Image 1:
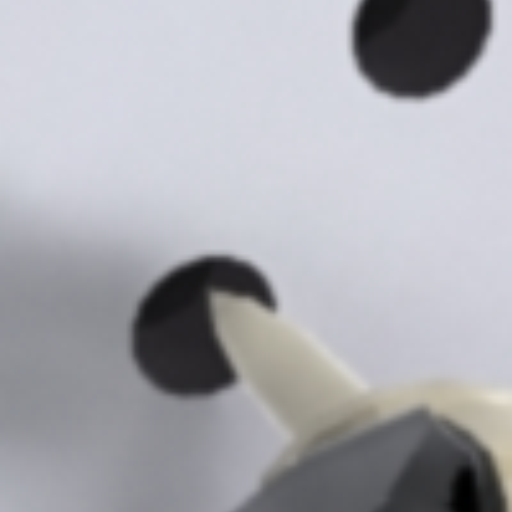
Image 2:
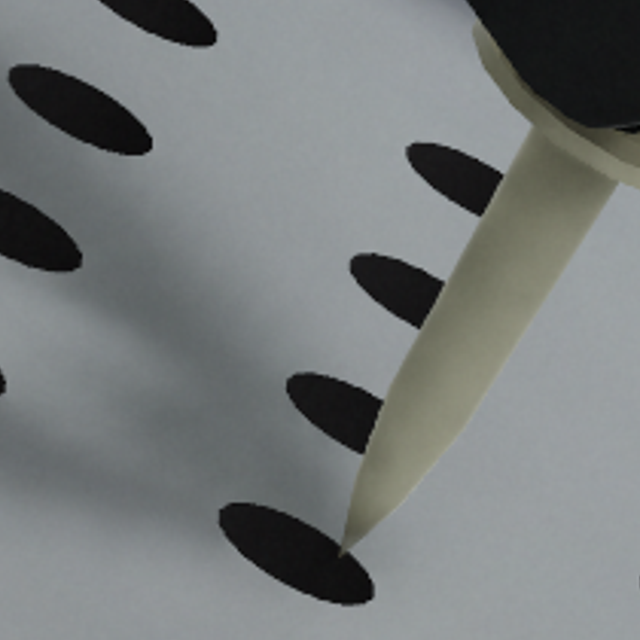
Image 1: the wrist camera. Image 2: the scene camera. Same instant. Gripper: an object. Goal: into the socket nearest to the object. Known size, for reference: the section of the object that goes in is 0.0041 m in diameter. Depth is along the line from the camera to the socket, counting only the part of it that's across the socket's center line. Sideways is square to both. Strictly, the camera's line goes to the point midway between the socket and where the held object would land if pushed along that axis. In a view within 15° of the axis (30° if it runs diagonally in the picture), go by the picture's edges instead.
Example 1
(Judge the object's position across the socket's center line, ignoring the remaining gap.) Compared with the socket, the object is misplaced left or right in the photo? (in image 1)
Right
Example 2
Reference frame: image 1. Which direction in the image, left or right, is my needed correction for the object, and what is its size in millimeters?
Left, 1.8 mm
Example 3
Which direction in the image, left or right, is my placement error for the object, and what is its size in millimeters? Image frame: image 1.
Right, 1.8 mm
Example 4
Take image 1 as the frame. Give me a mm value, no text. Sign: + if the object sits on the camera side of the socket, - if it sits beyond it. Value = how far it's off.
2.2
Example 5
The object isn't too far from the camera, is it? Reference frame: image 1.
No, it isn't.
